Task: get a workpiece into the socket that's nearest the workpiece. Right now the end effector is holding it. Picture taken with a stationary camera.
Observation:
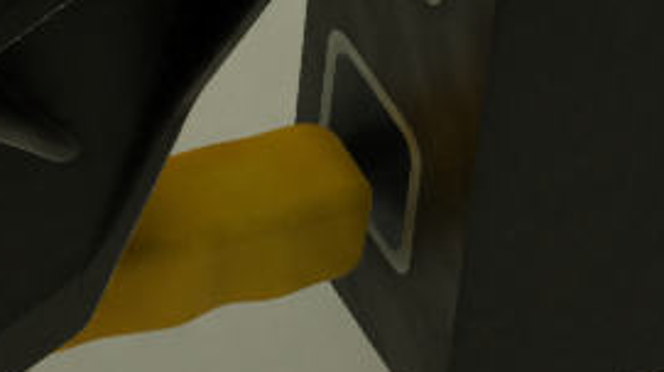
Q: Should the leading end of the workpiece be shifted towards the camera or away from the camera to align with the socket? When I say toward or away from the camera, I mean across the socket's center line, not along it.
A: towards

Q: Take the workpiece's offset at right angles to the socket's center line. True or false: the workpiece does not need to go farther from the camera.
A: True

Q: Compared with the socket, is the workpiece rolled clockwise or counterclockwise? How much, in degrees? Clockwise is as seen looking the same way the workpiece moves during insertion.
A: counterclockwise, 1.2°

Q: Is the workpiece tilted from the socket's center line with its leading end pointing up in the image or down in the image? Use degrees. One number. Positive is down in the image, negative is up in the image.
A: 3.3

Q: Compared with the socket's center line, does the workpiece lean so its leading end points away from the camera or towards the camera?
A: away

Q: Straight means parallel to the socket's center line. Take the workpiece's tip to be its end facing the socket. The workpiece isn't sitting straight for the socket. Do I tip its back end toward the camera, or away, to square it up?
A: Away
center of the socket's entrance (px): (368, 151)
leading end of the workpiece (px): (350, 194)
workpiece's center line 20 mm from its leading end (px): (161, 241)
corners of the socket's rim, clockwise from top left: (337, 39), (413, 148), (399, 262), (325, 154)
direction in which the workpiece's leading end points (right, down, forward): [0.89, -0.21, 0.41]
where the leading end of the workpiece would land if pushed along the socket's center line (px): (370, 188)
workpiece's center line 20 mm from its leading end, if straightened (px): (161, 254)
